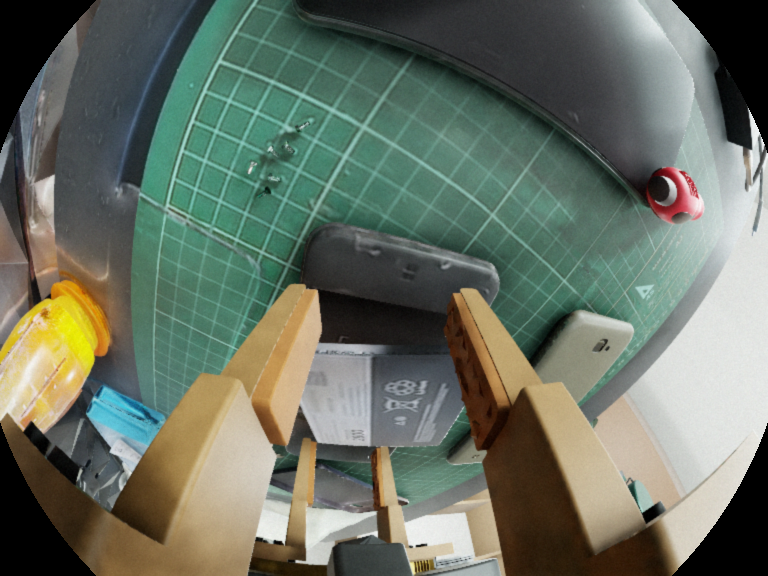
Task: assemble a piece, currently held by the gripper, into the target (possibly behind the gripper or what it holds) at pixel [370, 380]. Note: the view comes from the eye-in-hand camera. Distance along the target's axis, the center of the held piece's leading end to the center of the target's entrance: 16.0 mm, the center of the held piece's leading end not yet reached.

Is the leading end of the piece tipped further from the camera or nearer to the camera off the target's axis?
Nearer
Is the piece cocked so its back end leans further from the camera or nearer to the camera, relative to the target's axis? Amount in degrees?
7° further
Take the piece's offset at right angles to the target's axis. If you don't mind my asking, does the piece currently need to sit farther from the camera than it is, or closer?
farther
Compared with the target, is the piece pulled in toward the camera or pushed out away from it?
Pulled in
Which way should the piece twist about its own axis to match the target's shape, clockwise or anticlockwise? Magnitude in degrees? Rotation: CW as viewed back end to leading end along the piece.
14° clockwise
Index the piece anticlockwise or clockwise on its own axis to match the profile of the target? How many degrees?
14° clockwise
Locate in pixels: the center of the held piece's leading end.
x=381, y=406
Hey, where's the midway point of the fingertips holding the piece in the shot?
x=382, y=312
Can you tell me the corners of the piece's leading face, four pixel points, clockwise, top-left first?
x=278, y=336, x=492, y=342, x=438, y=439, x=318, y=436
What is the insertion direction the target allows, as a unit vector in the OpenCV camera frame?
[-0.08, -0.53, 0.84]
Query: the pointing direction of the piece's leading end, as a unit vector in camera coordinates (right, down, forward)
[0.01, -0.64, 0.77]
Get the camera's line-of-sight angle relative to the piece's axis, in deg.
64
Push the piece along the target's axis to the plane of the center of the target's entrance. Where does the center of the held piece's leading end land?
x=378, y=374
